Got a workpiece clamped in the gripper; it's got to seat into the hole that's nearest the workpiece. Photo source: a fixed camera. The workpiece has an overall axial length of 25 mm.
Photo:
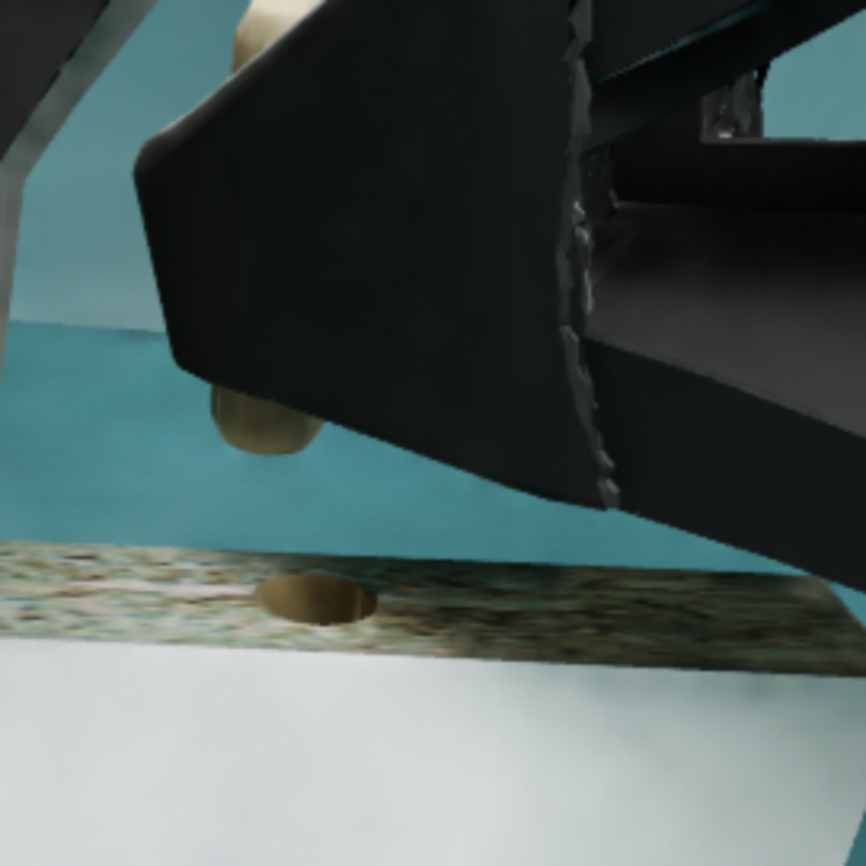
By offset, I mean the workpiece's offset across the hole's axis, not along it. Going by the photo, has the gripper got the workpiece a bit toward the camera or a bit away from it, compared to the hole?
A bit away from the camera, 7 mm.
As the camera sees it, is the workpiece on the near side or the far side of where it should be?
the far side
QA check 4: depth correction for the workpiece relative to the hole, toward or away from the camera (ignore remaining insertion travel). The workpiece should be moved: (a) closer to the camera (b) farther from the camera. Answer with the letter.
a
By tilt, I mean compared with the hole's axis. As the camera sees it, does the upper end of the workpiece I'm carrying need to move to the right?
No
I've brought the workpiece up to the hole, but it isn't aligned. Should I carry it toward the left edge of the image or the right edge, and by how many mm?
The right edge, 4 mm
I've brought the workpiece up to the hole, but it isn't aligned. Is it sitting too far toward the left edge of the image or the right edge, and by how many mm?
The left edge, 4 mm
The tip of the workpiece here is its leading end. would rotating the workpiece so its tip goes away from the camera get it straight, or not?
no
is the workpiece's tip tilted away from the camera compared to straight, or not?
yes
